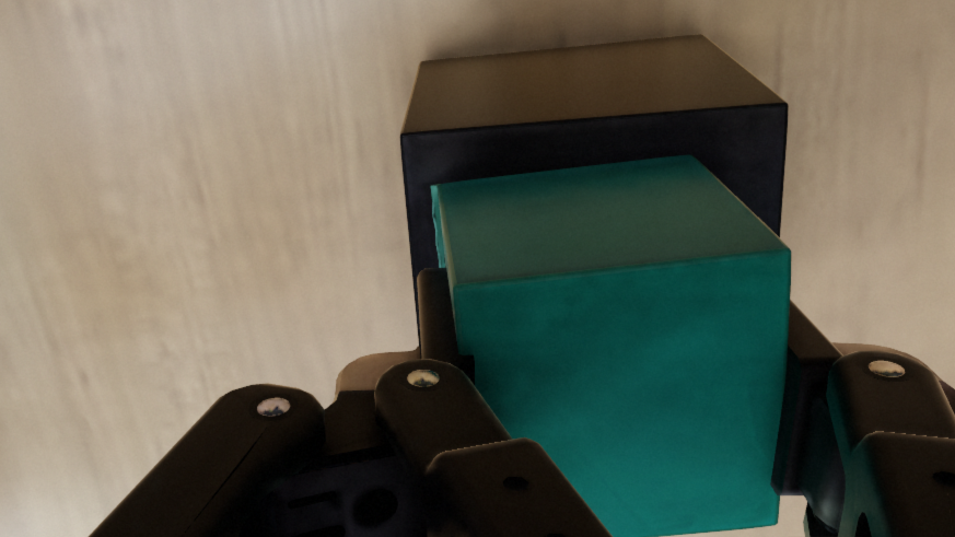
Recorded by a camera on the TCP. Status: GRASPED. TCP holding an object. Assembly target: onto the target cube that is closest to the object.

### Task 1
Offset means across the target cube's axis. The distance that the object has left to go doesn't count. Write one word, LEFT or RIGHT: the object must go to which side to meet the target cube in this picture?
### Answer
RIGHT

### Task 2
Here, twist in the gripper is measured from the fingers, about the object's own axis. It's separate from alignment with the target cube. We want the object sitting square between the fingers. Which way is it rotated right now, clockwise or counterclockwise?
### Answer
Right now it's rotated counterclockwise, by 5°.

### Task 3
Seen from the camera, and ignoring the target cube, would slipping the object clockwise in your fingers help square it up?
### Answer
Yes

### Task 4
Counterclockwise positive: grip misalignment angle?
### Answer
+5°

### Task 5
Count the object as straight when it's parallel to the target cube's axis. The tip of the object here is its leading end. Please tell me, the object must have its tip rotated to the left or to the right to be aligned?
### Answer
To the right.

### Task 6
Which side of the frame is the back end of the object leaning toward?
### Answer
Right

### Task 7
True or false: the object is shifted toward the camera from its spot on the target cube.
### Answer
True
